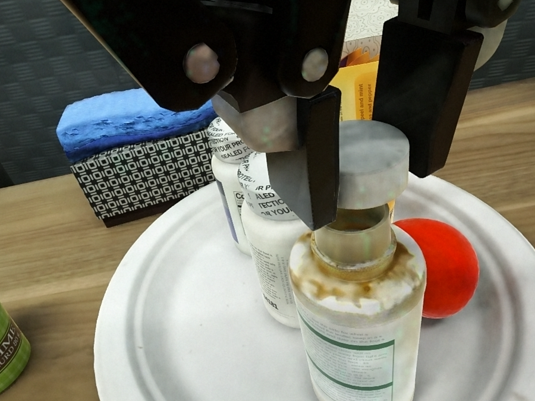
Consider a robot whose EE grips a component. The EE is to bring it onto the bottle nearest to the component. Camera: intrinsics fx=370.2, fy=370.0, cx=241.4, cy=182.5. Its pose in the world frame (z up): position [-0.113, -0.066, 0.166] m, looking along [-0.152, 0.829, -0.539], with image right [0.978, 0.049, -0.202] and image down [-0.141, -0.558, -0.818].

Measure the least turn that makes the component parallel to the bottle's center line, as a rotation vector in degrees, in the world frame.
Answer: [-2, -1, 0]
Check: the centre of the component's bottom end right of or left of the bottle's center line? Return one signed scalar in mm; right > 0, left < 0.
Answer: 1.5
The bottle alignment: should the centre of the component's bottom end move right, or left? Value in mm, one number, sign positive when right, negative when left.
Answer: -1.5
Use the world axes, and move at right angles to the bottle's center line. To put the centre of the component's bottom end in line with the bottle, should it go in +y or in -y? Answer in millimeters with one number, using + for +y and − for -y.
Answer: -0.4
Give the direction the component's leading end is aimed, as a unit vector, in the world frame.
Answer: [-0.02, 0.04, -1.00]
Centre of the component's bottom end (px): x=354, y=178
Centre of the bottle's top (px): x=350, y=208
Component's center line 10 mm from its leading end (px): x=353, y=147
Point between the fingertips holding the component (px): x=354, y=182
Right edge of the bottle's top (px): x=390, y=207
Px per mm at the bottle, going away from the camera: 2.2
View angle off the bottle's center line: 51.1°
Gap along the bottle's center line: 10.3 mm
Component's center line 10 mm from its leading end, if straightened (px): x=352, y=146
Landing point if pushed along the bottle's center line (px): x=355, y=207
